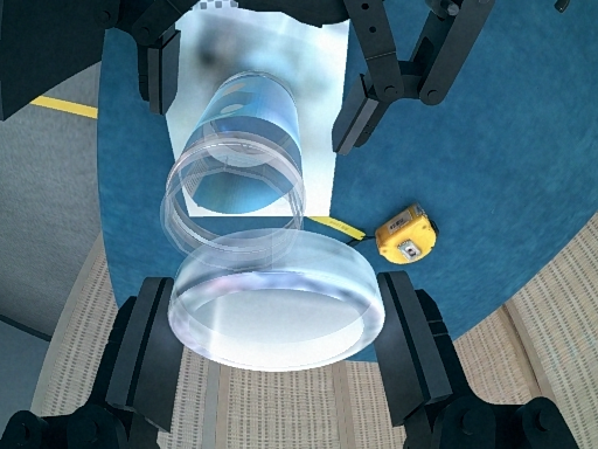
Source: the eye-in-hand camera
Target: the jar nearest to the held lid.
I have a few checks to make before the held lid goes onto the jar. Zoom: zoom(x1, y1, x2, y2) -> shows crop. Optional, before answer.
zoom(70, 79, 440, 449)
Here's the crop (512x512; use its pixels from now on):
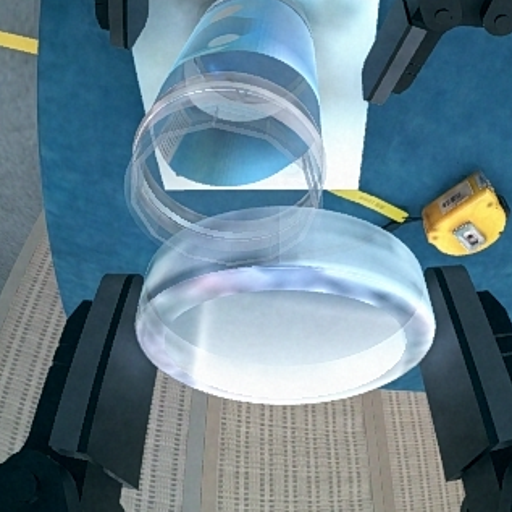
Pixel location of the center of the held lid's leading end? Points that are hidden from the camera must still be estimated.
[284, 308]
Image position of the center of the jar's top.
[222, 206]
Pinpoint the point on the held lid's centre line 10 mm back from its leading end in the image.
[284, 353]
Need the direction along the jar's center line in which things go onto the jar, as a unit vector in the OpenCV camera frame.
[-0.04, -0.68, 0.73]
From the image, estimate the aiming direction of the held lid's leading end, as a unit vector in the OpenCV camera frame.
[-0.05, -0.68, 0.73]
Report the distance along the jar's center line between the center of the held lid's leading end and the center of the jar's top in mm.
31 mm
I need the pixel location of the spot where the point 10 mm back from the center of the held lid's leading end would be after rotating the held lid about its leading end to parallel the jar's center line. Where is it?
[284, 353]
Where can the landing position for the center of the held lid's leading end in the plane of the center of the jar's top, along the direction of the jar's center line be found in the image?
[286, 200]
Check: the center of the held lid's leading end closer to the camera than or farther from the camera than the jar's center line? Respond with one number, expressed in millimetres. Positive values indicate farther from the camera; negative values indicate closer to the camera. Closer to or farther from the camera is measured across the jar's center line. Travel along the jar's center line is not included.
-5
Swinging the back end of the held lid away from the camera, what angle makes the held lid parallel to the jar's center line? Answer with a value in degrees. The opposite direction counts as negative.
+1
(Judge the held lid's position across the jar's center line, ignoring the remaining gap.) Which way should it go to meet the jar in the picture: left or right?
Left
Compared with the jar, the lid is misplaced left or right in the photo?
Right
